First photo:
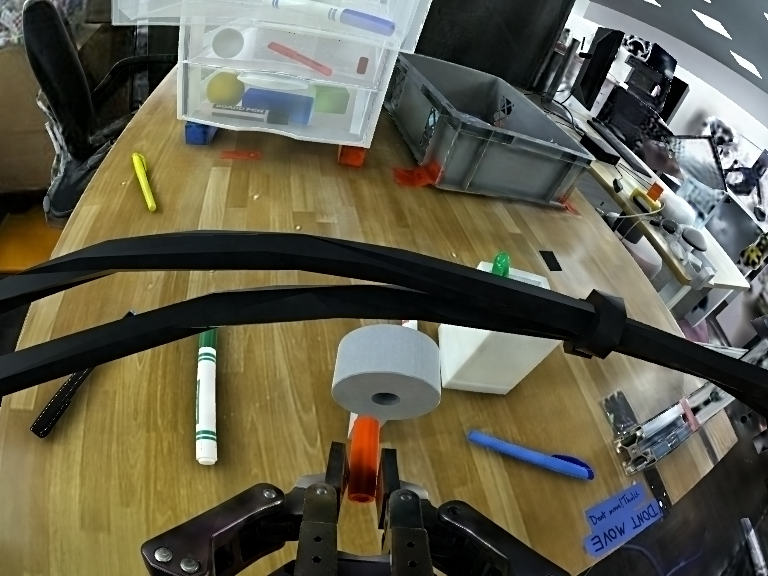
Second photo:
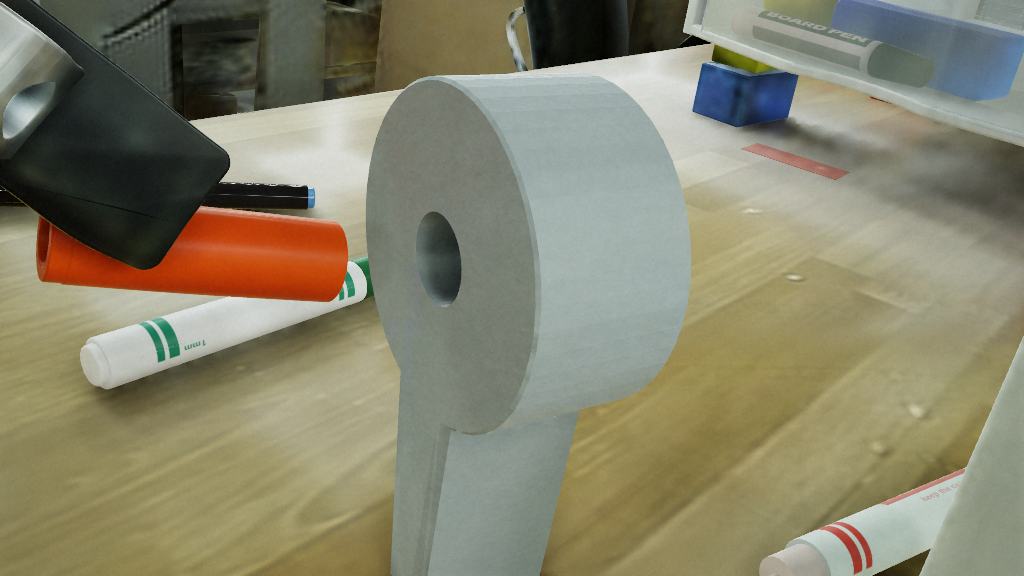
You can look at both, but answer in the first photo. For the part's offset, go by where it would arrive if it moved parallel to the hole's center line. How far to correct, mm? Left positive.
-9.6 mm

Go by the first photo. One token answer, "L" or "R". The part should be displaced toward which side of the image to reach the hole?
R

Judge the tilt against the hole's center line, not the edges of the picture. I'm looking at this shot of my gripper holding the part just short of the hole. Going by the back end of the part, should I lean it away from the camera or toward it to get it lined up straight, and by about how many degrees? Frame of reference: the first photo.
Away from the camera, 12°
